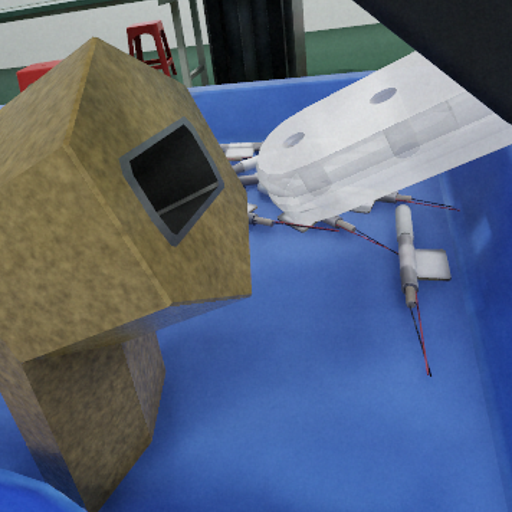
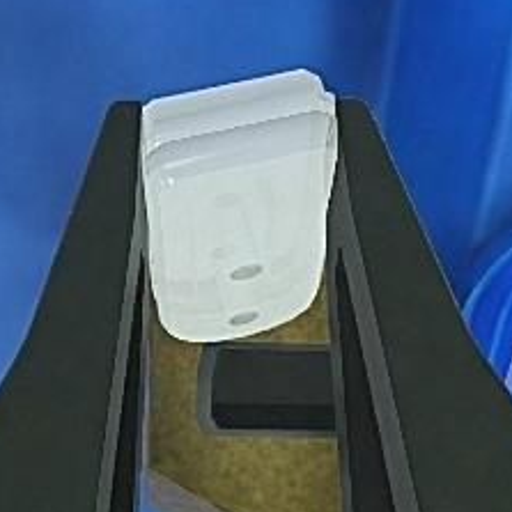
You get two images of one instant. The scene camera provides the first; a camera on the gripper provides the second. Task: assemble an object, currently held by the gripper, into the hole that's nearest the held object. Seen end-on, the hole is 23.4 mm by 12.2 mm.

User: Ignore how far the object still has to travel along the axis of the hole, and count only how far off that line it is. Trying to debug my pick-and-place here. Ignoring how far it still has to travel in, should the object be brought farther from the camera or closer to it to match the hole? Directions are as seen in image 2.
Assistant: Closer

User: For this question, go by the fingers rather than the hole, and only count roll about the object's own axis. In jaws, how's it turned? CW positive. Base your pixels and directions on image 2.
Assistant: -13°

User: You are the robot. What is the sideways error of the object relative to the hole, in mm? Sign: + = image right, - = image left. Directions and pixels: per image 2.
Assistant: -11.4 mm

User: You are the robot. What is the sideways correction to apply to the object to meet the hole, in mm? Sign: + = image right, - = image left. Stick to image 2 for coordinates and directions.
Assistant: +11.4 mm

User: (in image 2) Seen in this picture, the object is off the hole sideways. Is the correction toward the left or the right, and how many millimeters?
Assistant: Toward the right, 11.4 mm

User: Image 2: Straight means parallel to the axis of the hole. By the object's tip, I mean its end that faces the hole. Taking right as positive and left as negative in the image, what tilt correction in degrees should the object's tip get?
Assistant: -4°

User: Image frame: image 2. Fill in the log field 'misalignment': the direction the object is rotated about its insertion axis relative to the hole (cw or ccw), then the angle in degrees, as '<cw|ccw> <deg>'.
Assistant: ccw 15
